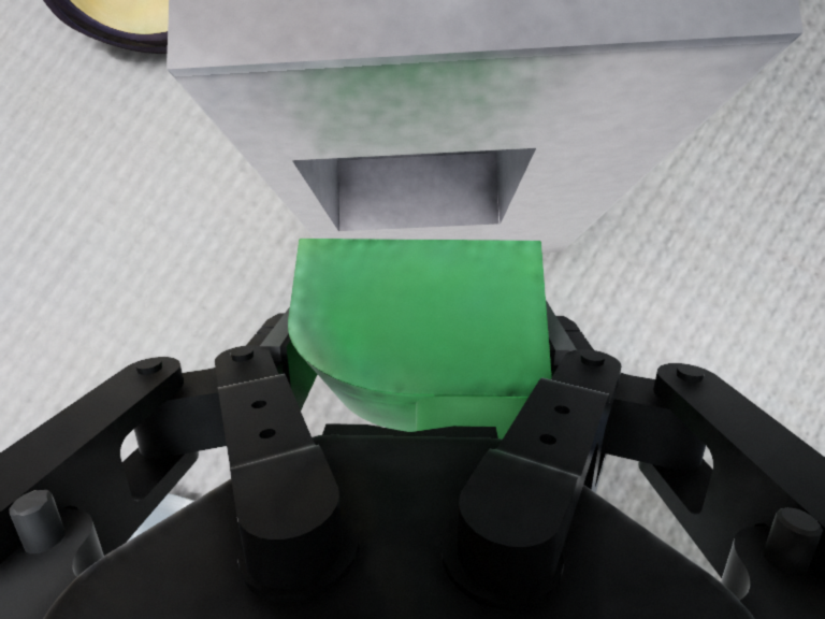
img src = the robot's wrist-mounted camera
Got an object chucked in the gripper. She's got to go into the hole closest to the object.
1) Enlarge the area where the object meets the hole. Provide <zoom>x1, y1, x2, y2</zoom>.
<zoom>130, 10, 620, 500</zoom>
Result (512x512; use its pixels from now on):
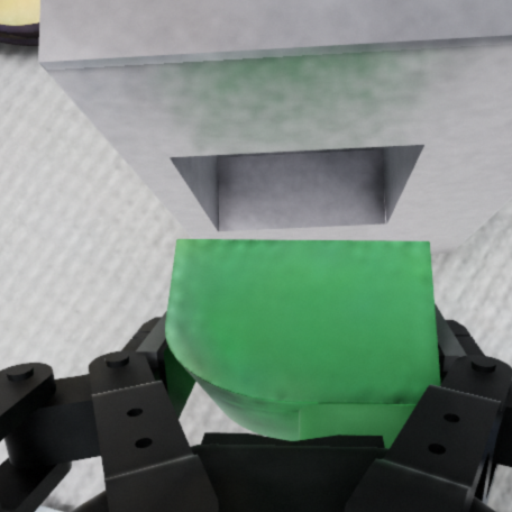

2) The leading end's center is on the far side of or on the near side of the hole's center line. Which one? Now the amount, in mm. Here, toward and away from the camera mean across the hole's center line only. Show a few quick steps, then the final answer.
Leading end at (304, 292), hole at (299, 197)
Gap along the axis ≈ 29.7 mm
Pushed straight in, it lands at (300, 198)
Its miss has a component of 1.1 px to the far side
Scale that way ≈ 1.14 px/mm
Offset = 1.1 / 1.14 = 1.0 mm
Answer: 1.0 mm to the far side

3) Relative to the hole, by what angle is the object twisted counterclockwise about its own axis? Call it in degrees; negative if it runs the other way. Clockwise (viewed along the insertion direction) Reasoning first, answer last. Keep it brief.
Across its leading end, its midline runs from (202, 290) to (407, 293)
Matched to the hole, that would run from (202, 291) to (407, 293)
So it's rolled about 0°
Answer: 0

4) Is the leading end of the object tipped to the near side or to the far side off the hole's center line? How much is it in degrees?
14° to the far side

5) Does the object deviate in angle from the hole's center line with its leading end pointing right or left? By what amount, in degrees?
3° right

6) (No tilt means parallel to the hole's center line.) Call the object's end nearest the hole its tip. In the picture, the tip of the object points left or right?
right

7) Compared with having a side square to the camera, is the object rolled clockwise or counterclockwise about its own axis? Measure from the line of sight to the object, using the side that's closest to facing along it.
Counterclockwise

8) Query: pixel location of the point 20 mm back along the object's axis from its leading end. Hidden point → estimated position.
(302, 355)

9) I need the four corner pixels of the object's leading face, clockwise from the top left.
(176, 238), (430, 240), (392, 329), (220, 326)

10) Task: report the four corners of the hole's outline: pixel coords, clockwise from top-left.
(169, 157), (424, 144), (387, 223), (217, 231)

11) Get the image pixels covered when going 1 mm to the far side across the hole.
1.1

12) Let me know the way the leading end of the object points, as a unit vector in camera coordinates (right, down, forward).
[0.03, -0.93, 0.37]

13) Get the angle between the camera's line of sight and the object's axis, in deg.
66

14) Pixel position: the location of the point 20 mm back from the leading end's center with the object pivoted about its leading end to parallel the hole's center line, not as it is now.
(306, 358)

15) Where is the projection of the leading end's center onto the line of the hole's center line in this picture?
(303, 291)
